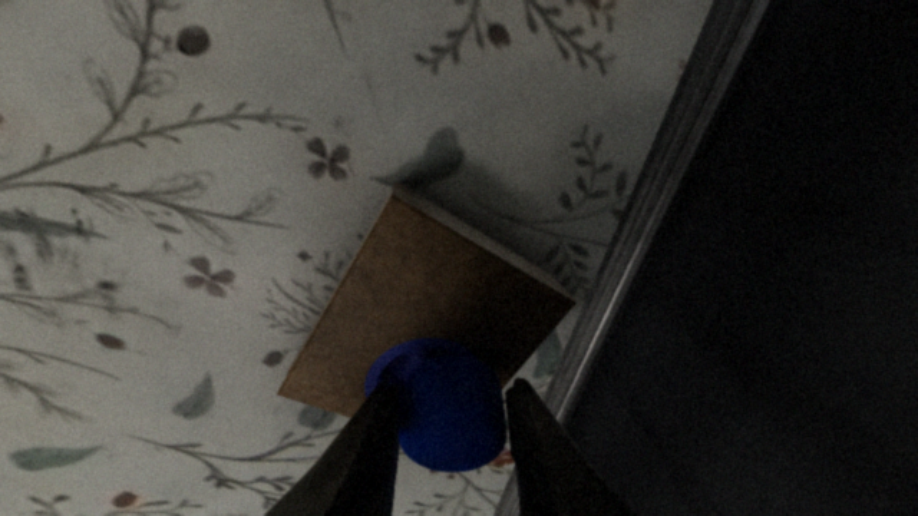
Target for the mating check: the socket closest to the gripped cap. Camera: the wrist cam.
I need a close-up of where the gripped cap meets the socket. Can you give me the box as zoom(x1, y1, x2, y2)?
zoom(350, 246, 620, 516)
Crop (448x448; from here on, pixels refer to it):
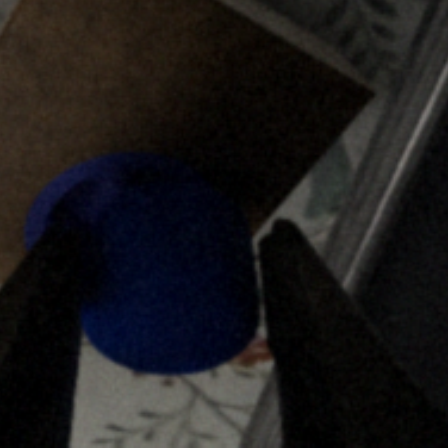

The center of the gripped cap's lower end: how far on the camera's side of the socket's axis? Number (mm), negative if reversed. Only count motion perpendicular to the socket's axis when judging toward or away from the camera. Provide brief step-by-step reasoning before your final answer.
Leading end at [171, 237], socket at [126, 232]
Gap along the axis ≈ 5.1 mm
Pushed straight in, it lands at [168, 217]
Its miss has a component of 8.6 px toward the camera
Scale that way ≈ 3.77 px/mm
Offset = 8.6 / 3.77 = 2.3 mm
Answer: +2.3

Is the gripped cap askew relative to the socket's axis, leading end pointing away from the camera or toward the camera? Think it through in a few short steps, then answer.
If it were straight, the gripped cap would be seen about 47° from end-on
It's seen about 51° from end-on
Its rear end leans 51 - 47 = 4° away from the camera, so its leading end points toward the camera
Answer: toward

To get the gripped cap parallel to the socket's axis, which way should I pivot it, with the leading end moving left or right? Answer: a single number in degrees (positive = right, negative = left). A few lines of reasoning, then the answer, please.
Leading end at [171, 237]
10 mm back along its center line: [171, 287]
If it were straight, that would be at [178, 283]
The difference has a component of 7.4 px left
At about 5.8 px/mm, that's 7.4 / 5.8 = 1.3 mm
Its rear end leans asin(1.3 / 10) = 7° that way, so its leading end points right
Answer: -7

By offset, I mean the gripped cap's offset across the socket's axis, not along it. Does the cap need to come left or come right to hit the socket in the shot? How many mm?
Left, 8.6 mm
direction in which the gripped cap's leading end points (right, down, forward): [-0.01, -0.47, 0.88]
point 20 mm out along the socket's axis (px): [131, 327]
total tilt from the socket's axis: 8 degrees
